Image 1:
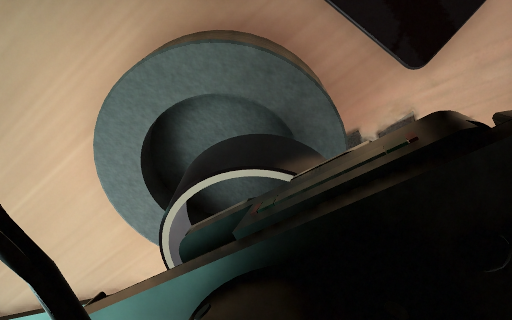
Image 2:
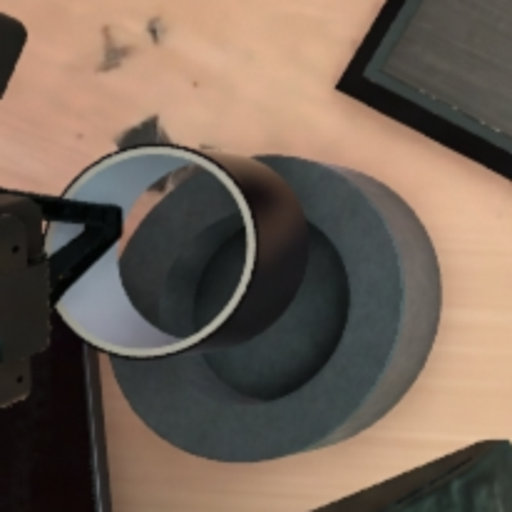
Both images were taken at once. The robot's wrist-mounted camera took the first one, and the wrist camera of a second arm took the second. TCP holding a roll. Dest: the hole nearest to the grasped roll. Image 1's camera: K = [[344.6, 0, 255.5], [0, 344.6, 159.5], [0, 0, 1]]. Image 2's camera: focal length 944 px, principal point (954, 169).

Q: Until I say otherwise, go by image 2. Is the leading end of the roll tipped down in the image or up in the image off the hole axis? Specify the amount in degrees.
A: Up, 3 deg

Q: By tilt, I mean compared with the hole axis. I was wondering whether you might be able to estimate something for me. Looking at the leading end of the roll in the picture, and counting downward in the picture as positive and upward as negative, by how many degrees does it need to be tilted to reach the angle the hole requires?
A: +3°

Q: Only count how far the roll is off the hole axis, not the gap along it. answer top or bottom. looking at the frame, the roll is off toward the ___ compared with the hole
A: top

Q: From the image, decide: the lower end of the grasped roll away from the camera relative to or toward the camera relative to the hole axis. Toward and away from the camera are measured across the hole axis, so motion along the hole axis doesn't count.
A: Away

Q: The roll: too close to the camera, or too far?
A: Too far

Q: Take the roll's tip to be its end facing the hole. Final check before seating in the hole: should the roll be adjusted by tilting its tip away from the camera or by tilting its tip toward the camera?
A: It should be adjusted by tilting its tip 2° toward the camera.

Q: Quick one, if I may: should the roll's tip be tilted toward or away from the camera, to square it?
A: Toward
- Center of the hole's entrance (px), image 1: (221, 171)
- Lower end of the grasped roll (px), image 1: (261, 211)
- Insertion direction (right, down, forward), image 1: [0.01, -0.48, 0.88]
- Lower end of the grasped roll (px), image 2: (208, 250)
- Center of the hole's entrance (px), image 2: (254, 305)
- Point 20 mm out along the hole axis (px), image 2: (217, 306)
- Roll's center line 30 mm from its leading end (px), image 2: (149, 250)
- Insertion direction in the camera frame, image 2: [0.03, 0.13, 0.99]
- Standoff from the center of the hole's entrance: 18.8 mm
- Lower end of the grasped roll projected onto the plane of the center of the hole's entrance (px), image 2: (242, 252)
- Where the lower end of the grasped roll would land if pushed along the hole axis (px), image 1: (261, 190)

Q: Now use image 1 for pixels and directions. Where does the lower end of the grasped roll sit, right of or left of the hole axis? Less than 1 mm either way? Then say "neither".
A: Right
